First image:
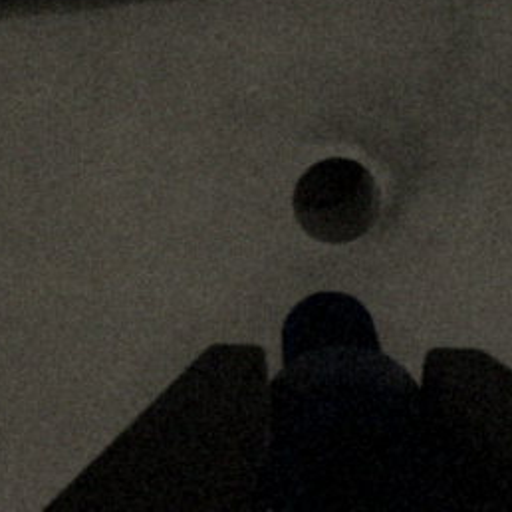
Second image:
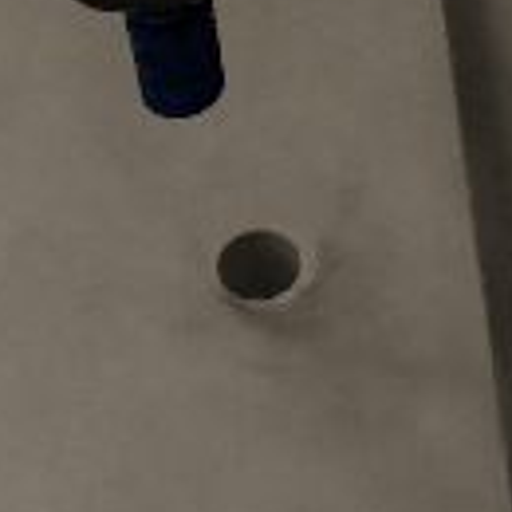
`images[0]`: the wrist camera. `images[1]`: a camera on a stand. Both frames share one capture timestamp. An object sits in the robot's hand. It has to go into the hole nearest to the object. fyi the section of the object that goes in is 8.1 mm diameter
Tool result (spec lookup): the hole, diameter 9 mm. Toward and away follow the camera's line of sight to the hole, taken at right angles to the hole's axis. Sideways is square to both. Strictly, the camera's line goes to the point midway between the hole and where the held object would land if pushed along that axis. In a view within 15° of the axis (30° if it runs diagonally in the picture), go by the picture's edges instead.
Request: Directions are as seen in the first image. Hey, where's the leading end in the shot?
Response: (328, 334)
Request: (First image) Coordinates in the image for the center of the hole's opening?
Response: (337, 200)
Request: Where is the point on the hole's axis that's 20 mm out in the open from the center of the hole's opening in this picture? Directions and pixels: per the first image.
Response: (362, 257)
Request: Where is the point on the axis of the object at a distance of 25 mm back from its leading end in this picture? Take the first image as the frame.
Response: (346, 451)
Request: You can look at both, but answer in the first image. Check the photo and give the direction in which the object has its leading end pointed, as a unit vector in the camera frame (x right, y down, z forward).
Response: [-0.03, -0.21, 0.98]
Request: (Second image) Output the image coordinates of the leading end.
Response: (183, 89)
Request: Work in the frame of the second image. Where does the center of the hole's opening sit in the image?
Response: (259, 264)
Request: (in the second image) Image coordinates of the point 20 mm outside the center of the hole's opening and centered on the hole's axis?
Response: (238, 154)
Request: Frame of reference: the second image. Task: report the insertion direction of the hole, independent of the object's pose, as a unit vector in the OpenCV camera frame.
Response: [0.27, 0.57, 0.78]
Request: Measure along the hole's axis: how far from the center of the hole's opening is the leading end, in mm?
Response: 25.6 mm
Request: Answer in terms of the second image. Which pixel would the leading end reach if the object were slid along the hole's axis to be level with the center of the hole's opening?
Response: (215, 235)
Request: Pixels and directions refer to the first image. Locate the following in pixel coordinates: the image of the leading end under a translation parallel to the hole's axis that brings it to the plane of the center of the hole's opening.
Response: (301, 249)
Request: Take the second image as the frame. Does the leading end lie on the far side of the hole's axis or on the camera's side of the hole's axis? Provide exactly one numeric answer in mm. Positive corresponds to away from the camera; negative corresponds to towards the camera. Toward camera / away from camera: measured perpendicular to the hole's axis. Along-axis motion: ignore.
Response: +4.9
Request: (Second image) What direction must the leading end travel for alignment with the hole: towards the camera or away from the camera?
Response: towards
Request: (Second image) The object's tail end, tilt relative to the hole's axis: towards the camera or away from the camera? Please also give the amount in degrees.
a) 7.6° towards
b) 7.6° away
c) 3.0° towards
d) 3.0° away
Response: d
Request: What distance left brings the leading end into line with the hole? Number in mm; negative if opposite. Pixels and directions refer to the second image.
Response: -4.0
